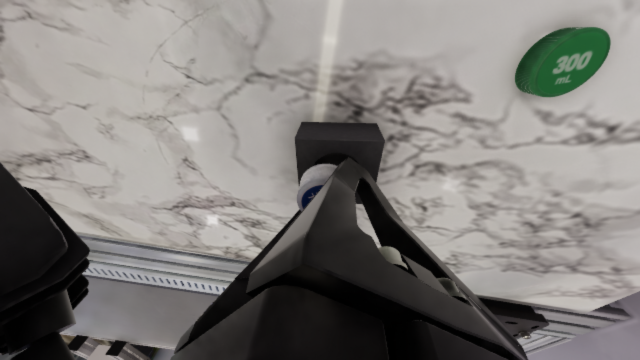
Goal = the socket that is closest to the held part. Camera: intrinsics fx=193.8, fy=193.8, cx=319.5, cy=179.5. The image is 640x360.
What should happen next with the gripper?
Shift the held part 6 mm to the right. Then guide it straight in.
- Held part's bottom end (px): (326, 186)
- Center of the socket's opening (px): (336, 175)
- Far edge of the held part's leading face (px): (326, 205)
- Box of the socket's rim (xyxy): [311, 152, 361, 195]
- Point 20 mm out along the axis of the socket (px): (336, 196)
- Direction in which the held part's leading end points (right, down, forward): [0.08, -0.58, 0.81]
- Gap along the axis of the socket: 11 mm
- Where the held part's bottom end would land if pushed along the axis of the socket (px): (327, 175)
